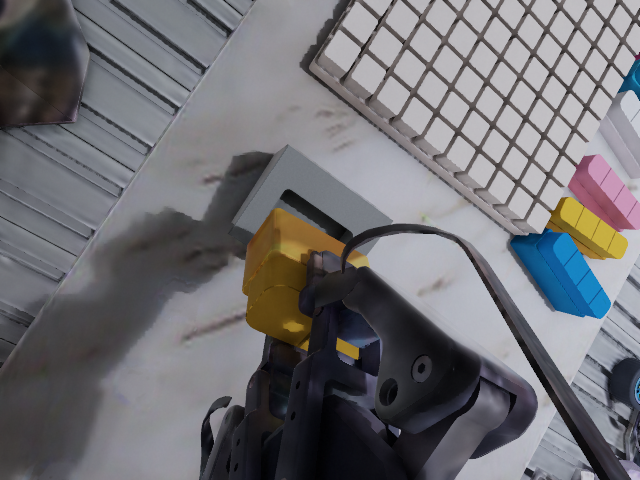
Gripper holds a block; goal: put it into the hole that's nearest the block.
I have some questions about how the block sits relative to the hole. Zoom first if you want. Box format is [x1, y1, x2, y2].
[180, 110, 420, 350]
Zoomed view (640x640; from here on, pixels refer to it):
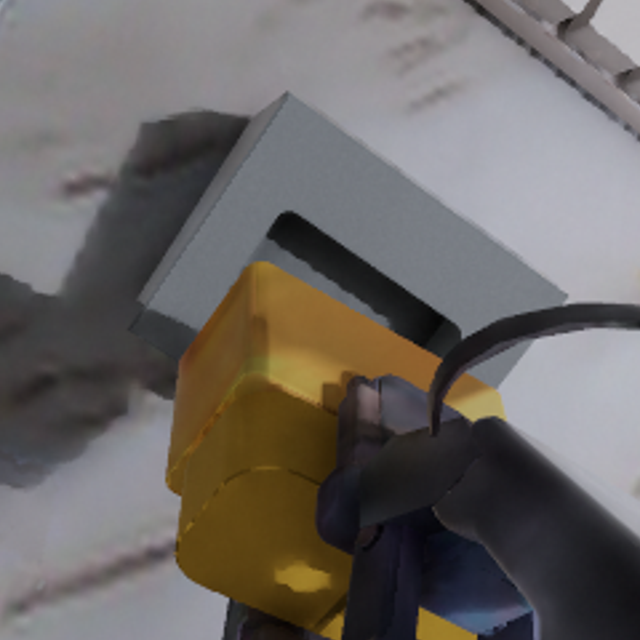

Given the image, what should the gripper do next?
Tilt the block's tail end 18° toward the top of the picture, pivoting on its leading end. Move the block 2.5 mm to the right and 7.9 mm toward the bottom of the picture. Then push it straight in.

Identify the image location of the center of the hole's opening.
(344, 316)

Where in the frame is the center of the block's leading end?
(344, 382)

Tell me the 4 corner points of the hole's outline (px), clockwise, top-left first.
(285, 205), (467, 332), (399, 420), (219, 300)

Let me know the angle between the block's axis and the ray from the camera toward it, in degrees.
36

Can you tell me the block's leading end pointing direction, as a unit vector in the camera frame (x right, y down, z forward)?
[-0.07, -0.56, 0.83]

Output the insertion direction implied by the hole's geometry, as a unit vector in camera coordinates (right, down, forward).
[-0.06, -0.28, 0.96]

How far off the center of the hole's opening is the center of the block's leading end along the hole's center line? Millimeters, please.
Can't tell exactly when looking along the axis: about 65 to 95 mm. A side view would settle it.

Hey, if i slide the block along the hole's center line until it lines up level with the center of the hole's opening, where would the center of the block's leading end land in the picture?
(335, 290)
